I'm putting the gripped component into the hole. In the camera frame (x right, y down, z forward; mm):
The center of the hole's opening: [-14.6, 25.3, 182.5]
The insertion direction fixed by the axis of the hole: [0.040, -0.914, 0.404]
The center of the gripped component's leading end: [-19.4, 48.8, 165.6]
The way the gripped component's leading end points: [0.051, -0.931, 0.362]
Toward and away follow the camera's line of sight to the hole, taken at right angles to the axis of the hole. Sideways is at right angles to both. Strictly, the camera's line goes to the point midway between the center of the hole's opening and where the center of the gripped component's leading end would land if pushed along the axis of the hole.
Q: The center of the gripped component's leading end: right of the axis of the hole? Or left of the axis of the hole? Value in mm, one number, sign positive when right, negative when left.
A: -4.3
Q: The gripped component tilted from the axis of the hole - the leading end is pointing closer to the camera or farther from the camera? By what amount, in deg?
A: Closer, 3°
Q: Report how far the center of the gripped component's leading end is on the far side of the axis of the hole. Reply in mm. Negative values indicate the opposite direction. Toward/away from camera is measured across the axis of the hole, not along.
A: -5.5
